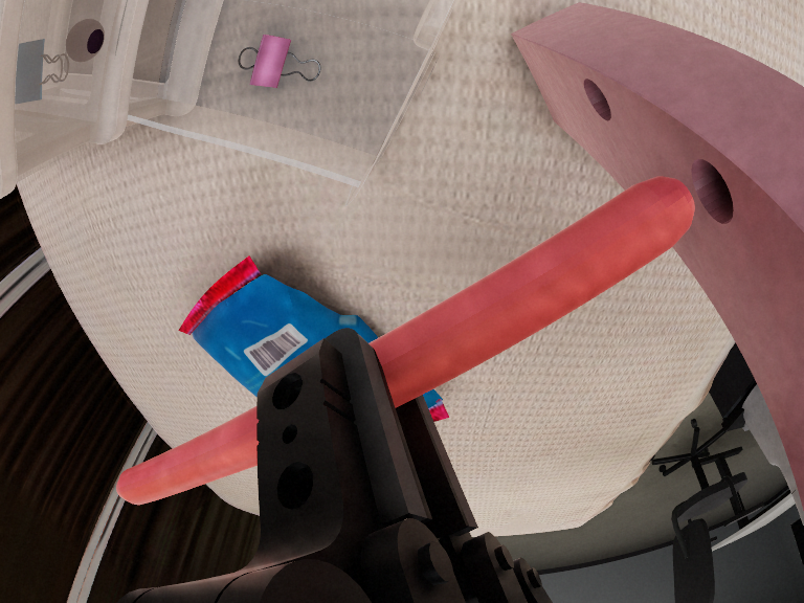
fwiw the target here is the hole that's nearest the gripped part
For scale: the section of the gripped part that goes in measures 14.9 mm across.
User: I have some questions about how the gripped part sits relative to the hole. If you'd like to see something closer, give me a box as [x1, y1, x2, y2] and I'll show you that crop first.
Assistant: [464, 50, 804, 390]
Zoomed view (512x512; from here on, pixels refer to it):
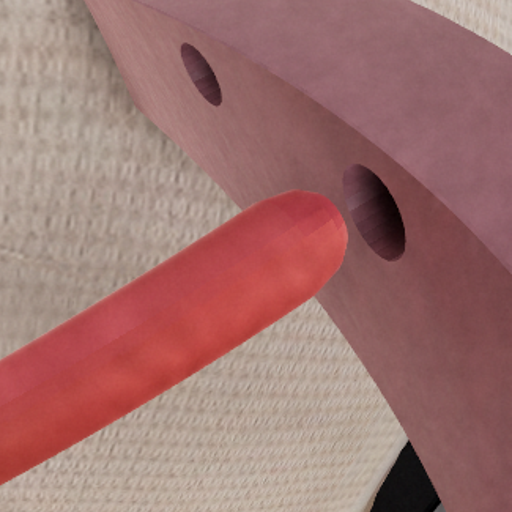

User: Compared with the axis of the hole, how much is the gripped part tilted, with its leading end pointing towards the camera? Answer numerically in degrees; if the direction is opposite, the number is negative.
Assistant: -11

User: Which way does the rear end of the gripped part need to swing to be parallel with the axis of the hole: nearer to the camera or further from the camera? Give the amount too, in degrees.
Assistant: Further, 11°

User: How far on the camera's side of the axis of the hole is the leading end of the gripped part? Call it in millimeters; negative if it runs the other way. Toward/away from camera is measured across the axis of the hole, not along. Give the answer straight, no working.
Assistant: 2.2

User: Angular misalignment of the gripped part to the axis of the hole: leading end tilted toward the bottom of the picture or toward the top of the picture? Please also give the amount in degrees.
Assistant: Up, 3°

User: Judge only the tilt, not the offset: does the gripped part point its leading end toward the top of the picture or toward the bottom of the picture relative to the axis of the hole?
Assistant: Up

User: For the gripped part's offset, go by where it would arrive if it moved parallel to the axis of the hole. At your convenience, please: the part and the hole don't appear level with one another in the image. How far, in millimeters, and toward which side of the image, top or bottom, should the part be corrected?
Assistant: Toward the bottom, 2.1 mm

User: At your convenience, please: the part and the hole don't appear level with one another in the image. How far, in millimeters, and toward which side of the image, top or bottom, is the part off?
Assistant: Toward the top, 2.1 mm

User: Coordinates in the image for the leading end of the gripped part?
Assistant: (325, 222)

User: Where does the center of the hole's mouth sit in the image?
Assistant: (373, 213)

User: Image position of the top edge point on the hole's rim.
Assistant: (347, 165)

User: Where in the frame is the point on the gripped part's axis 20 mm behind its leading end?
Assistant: (224, 286)

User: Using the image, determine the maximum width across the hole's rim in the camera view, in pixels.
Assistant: 107 px

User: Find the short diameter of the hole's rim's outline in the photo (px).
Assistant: 46 px

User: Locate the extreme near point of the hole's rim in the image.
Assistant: (395, 201)

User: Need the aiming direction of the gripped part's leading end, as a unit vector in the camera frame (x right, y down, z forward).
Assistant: [0.85, -0.49, -0.20]

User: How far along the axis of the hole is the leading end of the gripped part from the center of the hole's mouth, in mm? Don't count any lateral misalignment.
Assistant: 9.6 mm

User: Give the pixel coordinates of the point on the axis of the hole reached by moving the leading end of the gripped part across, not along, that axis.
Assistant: (327, 238)

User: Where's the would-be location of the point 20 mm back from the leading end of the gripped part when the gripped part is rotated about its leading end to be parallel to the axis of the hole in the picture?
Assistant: (213, 282)

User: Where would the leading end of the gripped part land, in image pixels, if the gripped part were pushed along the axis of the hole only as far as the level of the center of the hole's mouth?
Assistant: (372, 196)
